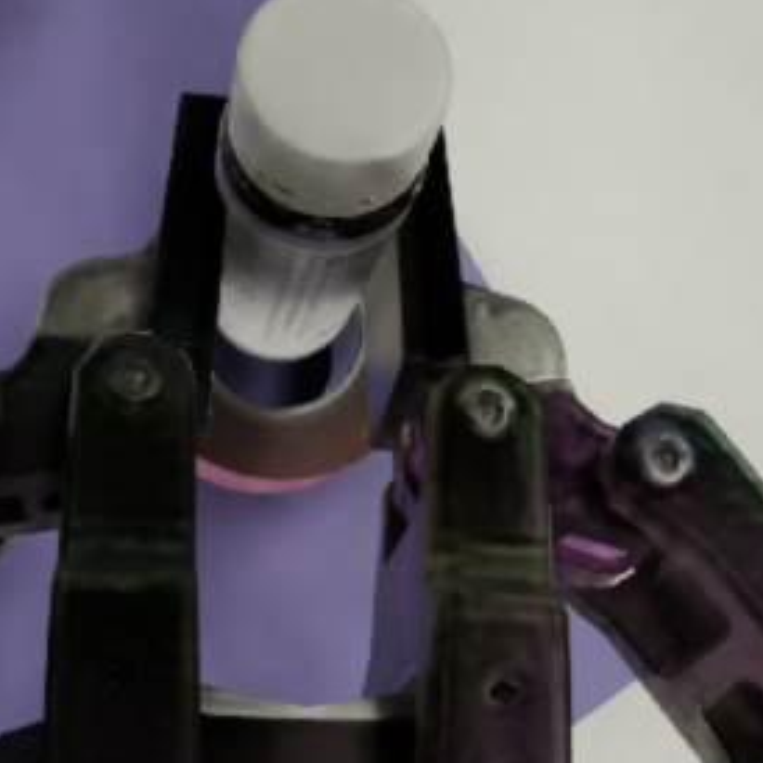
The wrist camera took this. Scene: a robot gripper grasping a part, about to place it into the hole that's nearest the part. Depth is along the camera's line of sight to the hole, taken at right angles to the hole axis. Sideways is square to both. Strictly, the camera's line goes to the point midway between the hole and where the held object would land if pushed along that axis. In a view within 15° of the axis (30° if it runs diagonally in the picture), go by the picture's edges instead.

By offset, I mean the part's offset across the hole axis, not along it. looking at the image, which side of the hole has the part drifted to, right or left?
left
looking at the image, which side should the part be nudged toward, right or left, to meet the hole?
right
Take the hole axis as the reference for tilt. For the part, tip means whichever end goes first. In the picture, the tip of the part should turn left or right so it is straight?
left
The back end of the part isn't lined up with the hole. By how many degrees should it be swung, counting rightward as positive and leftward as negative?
+3.6°
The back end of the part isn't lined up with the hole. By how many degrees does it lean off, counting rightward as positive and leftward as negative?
-3.6°
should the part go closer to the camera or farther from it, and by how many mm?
closer to the camera, 3.7 mm
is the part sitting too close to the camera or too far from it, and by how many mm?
too far from the camera, 3.7 mm
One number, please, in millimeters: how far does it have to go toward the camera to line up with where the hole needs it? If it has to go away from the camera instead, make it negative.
+3.7 mm
